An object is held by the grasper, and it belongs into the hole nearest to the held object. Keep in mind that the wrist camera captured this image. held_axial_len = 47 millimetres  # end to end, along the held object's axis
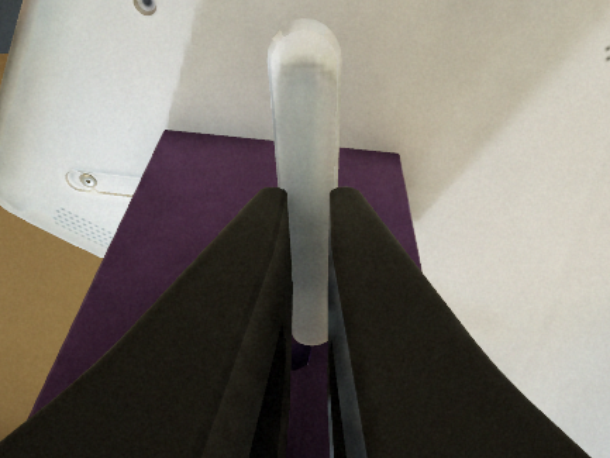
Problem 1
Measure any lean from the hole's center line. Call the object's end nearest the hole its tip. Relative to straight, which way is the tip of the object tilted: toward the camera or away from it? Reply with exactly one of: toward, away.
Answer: away
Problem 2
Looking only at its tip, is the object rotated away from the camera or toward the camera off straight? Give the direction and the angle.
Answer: Away from the camera, 6°
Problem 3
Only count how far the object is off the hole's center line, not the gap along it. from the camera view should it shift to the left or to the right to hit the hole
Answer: to the left
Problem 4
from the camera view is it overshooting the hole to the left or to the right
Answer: to the right
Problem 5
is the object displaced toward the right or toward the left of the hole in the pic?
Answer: toward the right
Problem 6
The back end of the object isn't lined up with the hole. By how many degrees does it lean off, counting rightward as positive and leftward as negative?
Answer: -7°
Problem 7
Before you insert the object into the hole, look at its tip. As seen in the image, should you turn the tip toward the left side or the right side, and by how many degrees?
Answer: The left side, 7 degrees
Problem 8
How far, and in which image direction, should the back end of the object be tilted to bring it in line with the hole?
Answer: 7° to the right
